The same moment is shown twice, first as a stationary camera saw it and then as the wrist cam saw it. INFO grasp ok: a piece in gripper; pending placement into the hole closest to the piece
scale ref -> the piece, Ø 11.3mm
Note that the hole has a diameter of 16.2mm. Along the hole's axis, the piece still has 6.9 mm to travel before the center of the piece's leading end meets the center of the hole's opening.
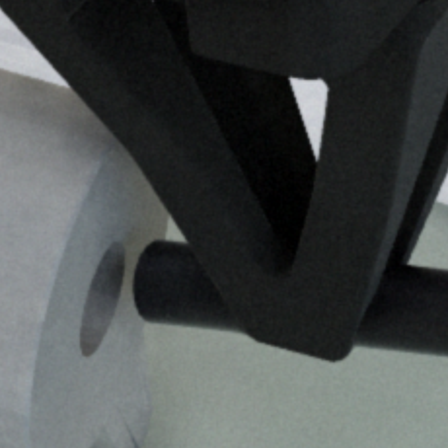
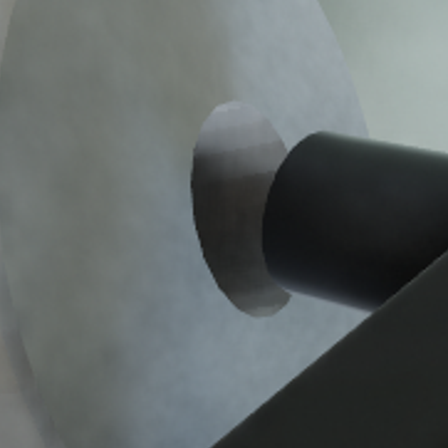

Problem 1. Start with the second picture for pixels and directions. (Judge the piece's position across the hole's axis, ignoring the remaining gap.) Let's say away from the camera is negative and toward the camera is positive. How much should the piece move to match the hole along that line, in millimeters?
-4 mm

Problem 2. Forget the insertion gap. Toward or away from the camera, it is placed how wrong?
Too much toward the camera

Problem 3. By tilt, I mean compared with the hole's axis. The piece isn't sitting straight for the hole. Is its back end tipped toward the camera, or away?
Toward

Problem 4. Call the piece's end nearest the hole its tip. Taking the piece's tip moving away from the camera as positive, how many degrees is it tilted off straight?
10°

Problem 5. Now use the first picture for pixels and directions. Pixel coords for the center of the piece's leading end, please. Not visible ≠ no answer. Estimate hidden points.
(156, 281)

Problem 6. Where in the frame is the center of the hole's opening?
(102, 299)

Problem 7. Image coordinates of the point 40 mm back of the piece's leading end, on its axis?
(414, 310)

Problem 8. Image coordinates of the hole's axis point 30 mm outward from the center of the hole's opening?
(312, 360)

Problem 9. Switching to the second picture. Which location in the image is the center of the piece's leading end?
(313, 212)

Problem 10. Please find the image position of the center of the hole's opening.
(253, 207)

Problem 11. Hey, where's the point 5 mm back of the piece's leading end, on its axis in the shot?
(375, 225)

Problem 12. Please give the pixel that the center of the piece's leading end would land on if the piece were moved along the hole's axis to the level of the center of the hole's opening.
(226, 227)

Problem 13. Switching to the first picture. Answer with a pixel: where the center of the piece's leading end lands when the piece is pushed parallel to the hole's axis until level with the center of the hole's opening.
(109, 268)
